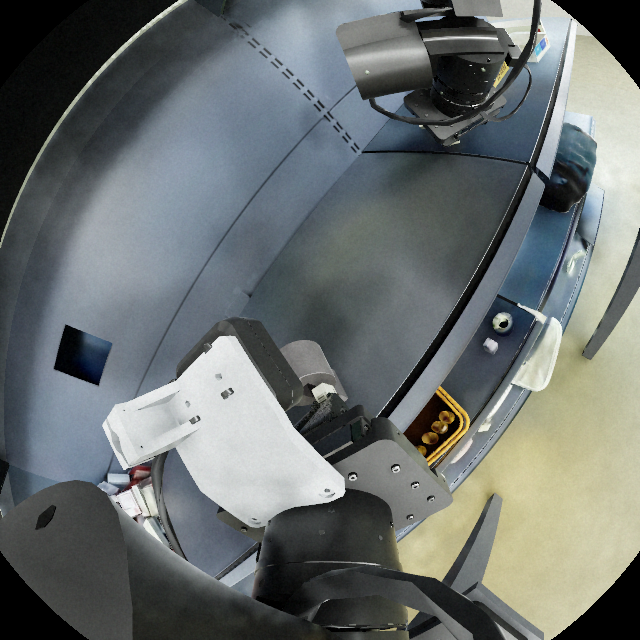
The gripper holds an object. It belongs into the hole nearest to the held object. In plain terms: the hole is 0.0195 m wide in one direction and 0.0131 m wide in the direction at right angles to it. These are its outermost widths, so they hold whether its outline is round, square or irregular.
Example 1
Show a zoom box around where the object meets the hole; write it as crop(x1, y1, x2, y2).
crop(260, 330, 360, 430)
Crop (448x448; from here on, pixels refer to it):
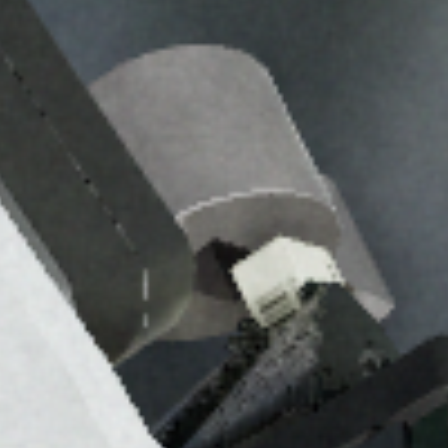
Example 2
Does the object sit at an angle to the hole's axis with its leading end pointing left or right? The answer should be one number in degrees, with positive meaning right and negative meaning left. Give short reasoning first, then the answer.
Leading end at [279, 258]
10 mm back along its center line: [304, 308]
If it were straight, that would be at [300, 306]
The difference has a component of 2.8 px right
At about 6.06 px/mm, that's 2.8 / 6.06 = 0.5 mm
Its tail end leans asin(0.5 / 10) = 3° that way, so its leading end points left
So: -3
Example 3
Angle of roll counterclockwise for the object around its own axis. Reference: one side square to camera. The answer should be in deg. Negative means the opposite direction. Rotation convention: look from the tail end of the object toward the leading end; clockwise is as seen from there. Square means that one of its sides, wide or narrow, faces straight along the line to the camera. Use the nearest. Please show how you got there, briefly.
Across its leading end, its midline runs from [254, 275] to [304, 241]
Square to the camera, that would run from [250, 272] to [307, 244]
So it's rolled about 22° counterclockwise
So: 22
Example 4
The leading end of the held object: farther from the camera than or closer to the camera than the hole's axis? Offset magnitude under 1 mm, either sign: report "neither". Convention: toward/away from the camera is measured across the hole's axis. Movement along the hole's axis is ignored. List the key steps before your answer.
Leading end at [279, 258], hole at [225, 272]
Gap along the axis ≈ 4.2 mm
Pushed straight in, it lands at [270, 239]
Its miss has a component of 13.4 px closer to the camera
Scale that way ≈ 2.97 px/mm
Offset = 13.4 / 2.97 = 4.5 mm
So: Closer
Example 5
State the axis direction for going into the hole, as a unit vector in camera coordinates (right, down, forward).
[-0.34, -0.64, 0.69]
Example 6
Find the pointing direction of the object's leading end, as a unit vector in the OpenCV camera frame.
[-0.41, -0.72, 0.56]
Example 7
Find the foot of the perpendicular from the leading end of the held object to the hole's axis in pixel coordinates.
[232, 291]
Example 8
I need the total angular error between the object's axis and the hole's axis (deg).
10
